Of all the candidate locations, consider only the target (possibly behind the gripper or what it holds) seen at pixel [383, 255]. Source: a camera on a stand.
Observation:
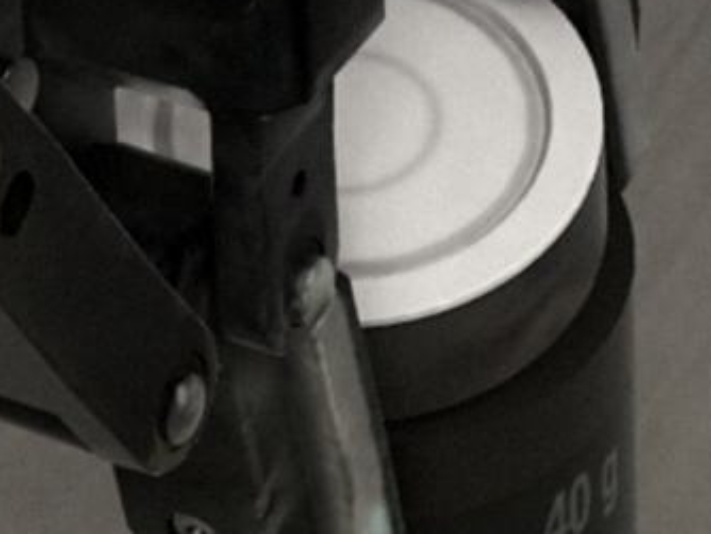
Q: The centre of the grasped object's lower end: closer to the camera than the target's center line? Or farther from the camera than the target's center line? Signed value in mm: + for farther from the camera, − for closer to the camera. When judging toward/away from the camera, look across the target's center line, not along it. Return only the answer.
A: 1
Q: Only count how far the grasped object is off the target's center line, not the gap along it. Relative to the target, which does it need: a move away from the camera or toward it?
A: toward
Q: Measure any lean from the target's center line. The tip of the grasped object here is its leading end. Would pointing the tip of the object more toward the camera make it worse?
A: No
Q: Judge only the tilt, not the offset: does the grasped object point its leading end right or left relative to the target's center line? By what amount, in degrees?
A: right, 1°
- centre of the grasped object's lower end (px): x=354, y=222
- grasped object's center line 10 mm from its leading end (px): x=348, y=143
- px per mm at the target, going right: 12.4
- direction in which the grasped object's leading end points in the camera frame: [0.06, 0.65, 0.76]
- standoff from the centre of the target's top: 3 mm
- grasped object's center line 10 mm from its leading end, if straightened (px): x=349, y=136
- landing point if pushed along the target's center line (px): x=355, y=249
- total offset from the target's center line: 2 mm
